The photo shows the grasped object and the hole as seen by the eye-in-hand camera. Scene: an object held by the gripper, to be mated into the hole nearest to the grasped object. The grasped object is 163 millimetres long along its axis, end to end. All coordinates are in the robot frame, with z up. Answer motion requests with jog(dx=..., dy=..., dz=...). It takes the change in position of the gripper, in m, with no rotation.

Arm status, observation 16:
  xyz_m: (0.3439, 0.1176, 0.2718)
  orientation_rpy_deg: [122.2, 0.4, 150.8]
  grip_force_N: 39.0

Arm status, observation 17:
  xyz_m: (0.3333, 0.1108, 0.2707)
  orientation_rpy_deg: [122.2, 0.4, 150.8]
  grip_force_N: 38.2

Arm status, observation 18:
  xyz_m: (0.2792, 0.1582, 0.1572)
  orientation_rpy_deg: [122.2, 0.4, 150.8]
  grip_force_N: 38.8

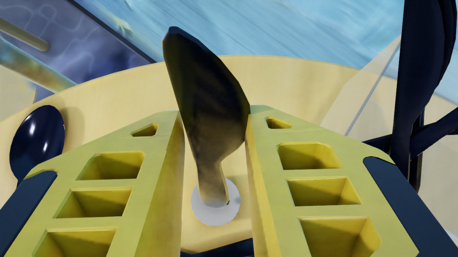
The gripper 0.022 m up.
jog(dx=0.0000, dy=0.0000, dz=0.0220)
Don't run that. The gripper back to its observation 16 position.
jog(dx=0.0647, dy=-0.0406, dz=0.1146)
